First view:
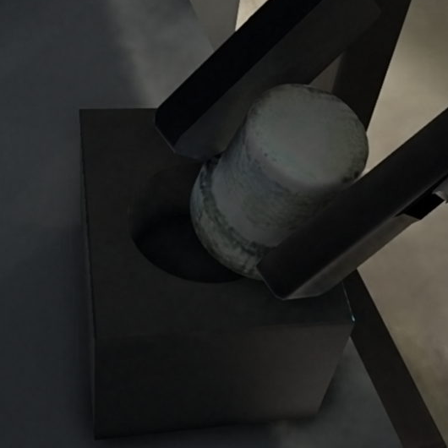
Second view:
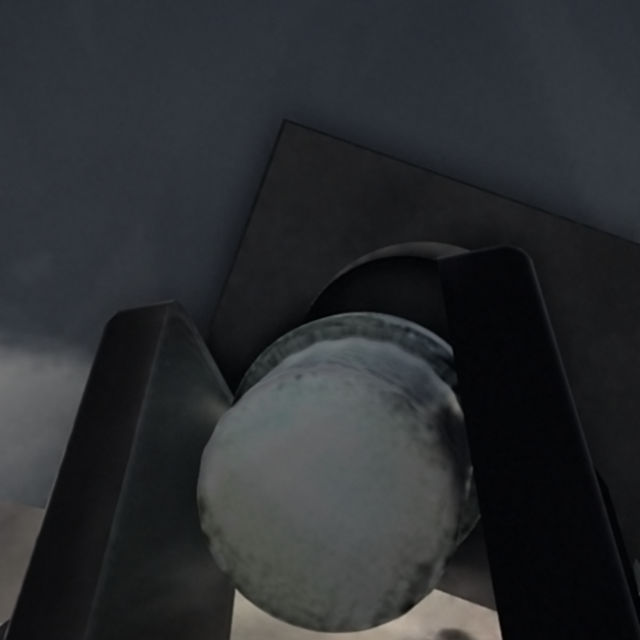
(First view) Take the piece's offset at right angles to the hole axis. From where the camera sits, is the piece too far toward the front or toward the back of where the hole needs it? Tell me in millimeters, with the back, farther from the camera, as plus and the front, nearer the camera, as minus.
-1 mm

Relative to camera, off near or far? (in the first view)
Near

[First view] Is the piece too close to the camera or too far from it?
Too close

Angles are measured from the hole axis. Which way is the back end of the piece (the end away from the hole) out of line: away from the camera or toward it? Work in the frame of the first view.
Toward it

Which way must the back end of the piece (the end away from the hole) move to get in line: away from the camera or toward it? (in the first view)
Away from the camera

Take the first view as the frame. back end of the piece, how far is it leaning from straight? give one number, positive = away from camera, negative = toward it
-6.7°

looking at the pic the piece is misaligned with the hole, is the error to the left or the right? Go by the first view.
to the right

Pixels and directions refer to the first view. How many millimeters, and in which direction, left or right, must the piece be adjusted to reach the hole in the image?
9 mm, left

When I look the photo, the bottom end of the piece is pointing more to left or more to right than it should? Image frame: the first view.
left
